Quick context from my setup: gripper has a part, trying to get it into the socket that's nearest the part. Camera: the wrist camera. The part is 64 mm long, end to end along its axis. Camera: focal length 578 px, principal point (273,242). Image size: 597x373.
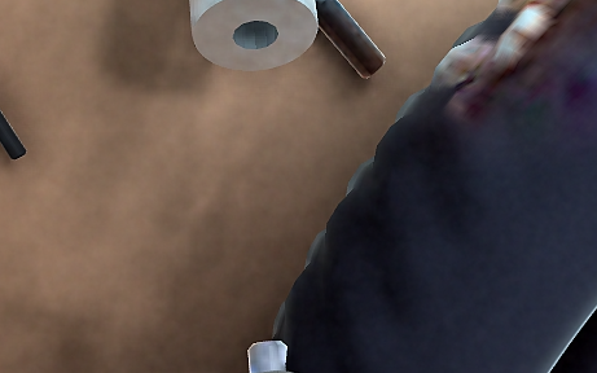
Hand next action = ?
Shift the part 3.5 mm right and 8.6 mm to the near side. Then guide it straight in.

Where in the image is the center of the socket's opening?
(255,35)

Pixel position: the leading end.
(266,342)

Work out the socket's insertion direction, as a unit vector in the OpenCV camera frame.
[-0.09, -0.96, 0.28]

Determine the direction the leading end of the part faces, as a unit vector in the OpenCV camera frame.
[-0.10, -0.96, 0.28]

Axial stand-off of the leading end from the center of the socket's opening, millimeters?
61.8 mm

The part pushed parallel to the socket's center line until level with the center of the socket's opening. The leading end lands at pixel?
(241,61)

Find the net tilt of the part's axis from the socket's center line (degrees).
0°
